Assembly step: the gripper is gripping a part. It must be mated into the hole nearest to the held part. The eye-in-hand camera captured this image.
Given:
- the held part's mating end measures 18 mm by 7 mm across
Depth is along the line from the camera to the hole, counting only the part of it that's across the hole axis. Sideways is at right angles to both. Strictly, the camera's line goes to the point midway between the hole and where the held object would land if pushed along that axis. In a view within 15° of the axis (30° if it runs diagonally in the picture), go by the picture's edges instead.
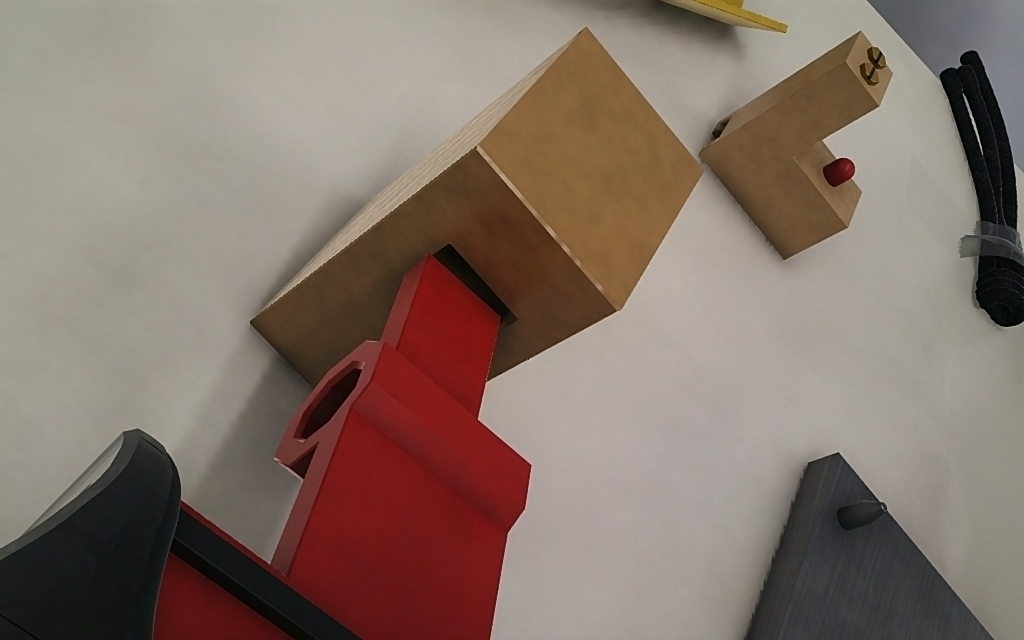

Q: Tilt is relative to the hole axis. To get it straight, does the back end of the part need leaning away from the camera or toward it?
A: Away from the camera

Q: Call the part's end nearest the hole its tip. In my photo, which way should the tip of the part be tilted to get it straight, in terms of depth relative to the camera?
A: Toward the camera

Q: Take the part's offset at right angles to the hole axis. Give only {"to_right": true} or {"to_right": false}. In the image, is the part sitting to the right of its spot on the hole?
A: {"to_right": false}

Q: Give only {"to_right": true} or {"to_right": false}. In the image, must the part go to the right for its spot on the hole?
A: {"to_right": true}

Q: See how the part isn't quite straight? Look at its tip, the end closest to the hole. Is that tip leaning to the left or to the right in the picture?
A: Left
